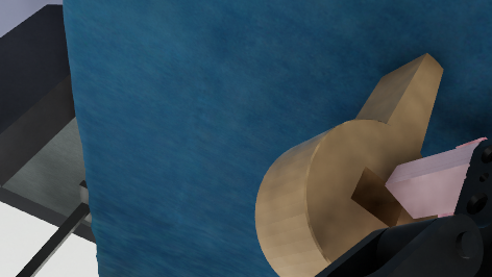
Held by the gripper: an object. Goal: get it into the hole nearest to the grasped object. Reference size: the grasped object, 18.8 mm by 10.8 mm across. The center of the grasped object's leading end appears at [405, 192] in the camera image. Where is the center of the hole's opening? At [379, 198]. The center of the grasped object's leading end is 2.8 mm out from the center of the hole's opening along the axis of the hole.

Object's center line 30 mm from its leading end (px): [463, 178]
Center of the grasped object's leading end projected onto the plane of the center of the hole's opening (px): [400, 193]
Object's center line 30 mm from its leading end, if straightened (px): [462, 175]
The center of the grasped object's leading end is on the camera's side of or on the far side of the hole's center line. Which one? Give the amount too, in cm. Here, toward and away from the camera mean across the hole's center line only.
Far side, 1.1 cm
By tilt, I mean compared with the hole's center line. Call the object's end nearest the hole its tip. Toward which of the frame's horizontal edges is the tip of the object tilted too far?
Toward the top edge
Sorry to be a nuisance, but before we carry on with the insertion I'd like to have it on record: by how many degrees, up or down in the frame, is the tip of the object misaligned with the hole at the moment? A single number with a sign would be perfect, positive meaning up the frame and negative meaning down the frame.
+2°
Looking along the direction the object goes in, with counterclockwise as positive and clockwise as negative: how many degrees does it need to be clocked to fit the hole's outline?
10°
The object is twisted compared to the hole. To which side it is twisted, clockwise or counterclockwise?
Clockwise
